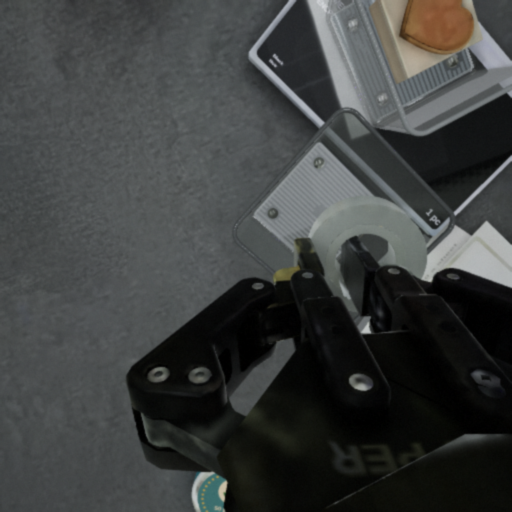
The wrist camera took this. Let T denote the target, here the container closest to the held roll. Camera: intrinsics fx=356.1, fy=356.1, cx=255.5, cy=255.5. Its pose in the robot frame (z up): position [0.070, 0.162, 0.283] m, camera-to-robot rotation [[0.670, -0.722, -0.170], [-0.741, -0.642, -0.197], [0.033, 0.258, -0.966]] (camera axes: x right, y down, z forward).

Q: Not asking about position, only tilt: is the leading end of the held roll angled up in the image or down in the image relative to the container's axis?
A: up
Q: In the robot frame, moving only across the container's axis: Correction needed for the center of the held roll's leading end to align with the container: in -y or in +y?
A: +y
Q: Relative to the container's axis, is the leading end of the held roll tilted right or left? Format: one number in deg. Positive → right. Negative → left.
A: 11
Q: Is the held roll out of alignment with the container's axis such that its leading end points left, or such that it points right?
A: right
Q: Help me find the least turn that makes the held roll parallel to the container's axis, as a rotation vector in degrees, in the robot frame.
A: [4, 12, 0]
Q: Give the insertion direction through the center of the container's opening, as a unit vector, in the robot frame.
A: [0.00, 0.00, -1.00]
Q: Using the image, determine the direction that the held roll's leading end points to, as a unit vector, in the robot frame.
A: [0.21, -0.06, -0.98]
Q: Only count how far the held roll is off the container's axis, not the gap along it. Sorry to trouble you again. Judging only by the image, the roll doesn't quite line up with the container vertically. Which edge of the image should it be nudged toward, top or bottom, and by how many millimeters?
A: Top, 5 mm
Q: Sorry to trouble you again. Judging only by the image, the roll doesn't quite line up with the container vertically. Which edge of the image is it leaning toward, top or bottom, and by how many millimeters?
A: Bottom, 5 mm
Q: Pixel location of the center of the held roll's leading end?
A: (360, 247)
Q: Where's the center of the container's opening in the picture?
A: (344, 228)
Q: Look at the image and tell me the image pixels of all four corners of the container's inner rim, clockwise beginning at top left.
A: (346, 104), (458, 221), (343, 332), (230, 234)
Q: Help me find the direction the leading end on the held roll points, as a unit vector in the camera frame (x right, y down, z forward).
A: [0.15, -0.36, 0.92]
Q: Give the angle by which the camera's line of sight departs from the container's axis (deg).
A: 19°
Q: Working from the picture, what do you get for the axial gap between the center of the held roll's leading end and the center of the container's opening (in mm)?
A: 30 mm
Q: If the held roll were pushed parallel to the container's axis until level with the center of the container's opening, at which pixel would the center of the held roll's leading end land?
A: (344, 235)
